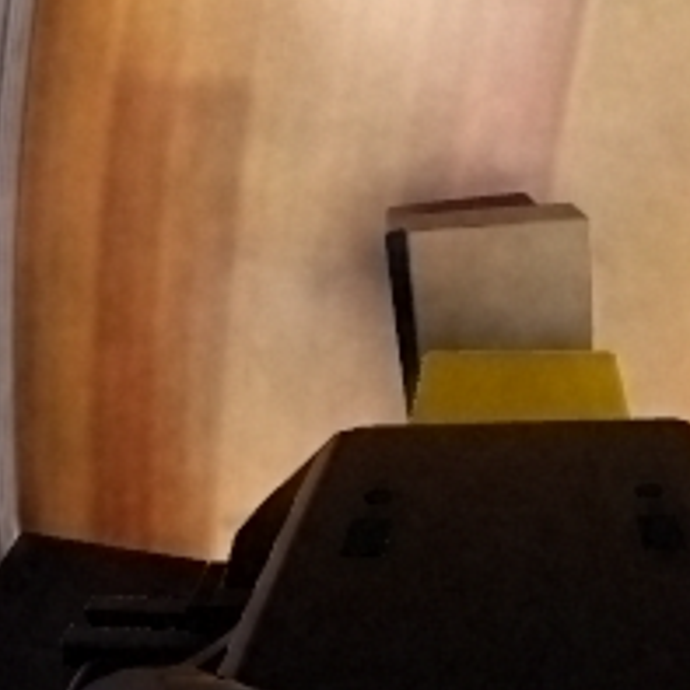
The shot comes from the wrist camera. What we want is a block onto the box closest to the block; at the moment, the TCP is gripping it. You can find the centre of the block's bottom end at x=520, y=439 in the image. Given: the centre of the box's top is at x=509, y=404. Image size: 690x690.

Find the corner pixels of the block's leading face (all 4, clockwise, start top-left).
x=423, y=349, x=617, y=348, x=609, y=521, x=432, y=522
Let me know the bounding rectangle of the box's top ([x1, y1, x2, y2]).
[404, 216, 600, 572]
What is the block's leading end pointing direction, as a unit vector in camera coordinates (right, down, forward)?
[-0.03, -0.50, 0.87]
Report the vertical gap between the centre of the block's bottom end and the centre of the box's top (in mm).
15
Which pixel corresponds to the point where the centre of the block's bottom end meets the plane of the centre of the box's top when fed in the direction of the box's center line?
x=509, y=404
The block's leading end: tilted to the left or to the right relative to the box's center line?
right
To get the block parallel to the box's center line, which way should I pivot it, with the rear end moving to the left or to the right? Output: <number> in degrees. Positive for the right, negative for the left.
9
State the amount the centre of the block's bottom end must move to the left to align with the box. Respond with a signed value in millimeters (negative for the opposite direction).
0
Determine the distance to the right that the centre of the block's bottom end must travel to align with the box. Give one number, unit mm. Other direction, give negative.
0
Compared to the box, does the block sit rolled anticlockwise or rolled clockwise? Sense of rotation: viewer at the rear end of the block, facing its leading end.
clockwise
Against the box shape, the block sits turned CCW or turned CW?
CW
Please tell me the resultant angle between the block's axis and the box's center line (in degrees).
9
